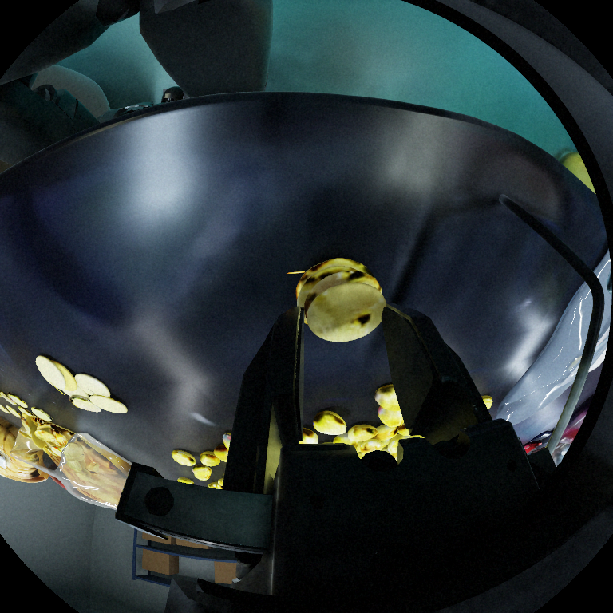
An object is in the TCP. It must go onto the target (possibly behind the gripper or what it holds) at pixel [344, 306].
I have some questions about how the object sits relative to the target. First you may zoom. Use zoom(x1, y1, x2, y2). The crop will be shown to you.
zoom(270, 220, 400, 350)
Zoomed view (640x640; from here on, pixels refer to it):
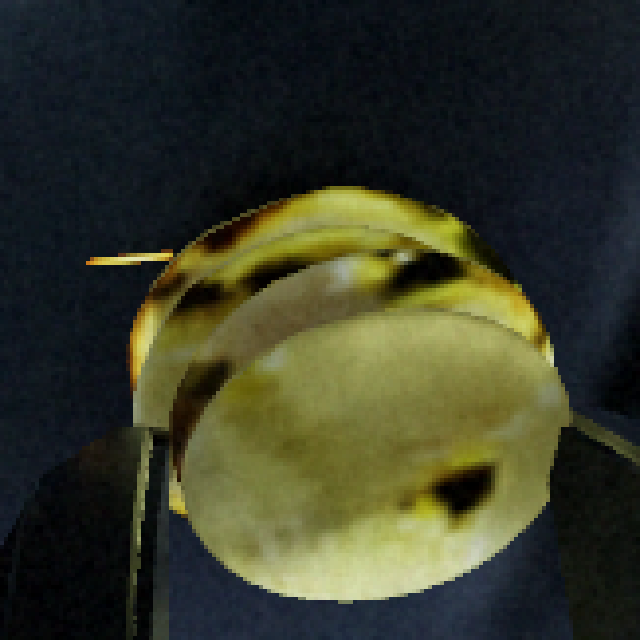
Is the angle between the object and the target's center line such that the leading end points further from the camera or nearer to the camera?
nearer
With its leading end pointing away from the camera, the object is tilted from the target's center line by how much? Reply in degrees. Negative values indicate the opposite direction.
-3.9
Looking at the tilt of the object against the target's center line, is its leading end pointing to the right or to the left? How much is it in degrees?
right, 1.4°
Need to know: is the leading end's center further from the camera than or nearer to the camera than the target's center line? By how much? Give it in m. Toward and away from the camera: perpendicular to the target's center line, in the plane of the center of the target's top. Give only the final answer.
0.000 m
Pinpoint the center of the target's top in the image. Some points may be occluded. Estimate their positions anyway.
(366,426)
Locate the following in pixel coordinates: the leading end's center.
(375,451)
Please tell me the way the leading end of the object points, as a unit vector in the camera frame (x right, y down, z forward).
[-0.10, -0.70, 0.71]
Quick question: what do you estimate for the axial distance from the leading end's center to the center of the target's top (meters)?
0.003 m
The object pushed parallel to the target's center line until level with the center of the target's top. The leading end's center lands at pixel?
(368,429)
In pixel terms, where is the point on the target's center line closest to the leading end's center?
(373,448)
